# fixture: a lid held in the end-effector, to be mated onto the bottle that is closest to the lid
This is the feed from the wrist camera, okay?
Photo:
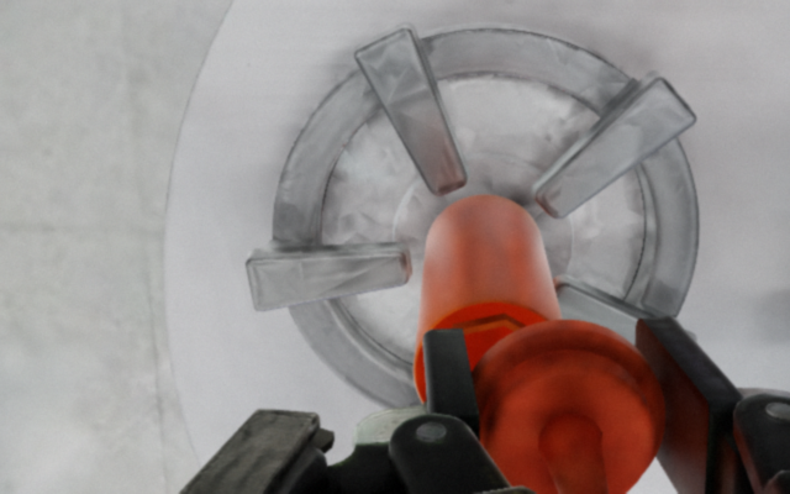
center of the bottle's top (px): [493, 382]
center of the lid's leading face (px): [559, 409]
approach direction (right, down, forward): [0.05, -0.33, 0.94]
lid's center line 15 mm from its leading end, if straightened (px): [570, 456]
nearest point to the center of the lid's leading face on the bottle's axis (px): [502, 463]
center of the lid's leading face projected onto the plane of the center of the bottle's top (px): [541, 334]
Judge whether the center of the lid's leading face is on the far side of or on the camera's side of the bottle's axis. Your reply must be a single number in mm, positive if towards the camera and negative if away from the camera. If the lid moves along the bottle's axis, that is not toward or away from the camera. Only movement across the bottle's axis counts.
9.4
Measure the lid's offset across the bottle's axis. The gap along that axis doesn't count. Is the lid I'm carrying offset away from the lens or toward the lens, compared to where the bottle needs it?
It's offset toward the lens.
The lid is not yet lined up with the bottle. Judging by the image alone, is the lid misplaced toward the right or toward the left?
Toward the right
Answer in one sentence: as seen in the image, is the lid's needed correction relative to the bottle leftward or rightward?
Its needed correction is leftward.
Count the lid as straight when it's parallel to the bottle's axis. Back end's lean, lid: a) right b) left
a
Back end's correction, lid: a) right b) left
b
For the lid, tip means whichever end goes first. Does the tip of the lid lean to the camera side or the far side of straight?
It leans to the far side, by 2°.
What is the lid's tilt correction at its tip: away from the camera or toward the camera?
The tip needs 2° toward the camera.
